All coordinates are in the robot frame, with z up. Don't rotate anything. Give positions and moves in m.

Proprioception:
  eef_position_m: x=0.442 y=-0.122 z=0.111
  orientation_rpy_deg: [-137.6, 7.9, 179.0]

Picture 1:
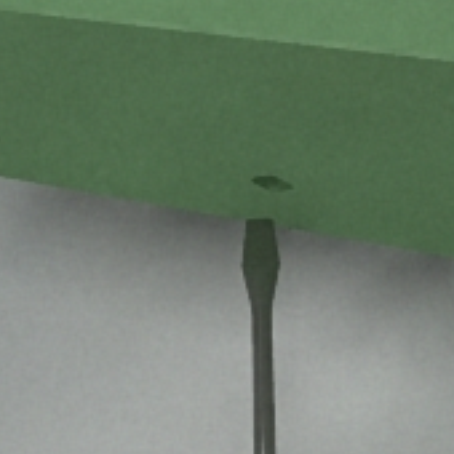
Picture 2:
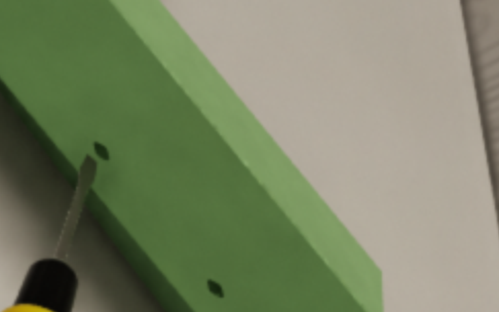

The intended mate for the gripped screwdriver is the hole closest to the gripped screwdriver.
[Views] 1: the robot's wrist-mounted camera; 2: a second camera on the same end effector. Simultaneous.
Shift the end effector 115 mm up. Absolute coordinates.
x=0.442 y=-0.122 z=0.226

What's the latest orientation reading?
[-137.6, 7.9, 179.0]
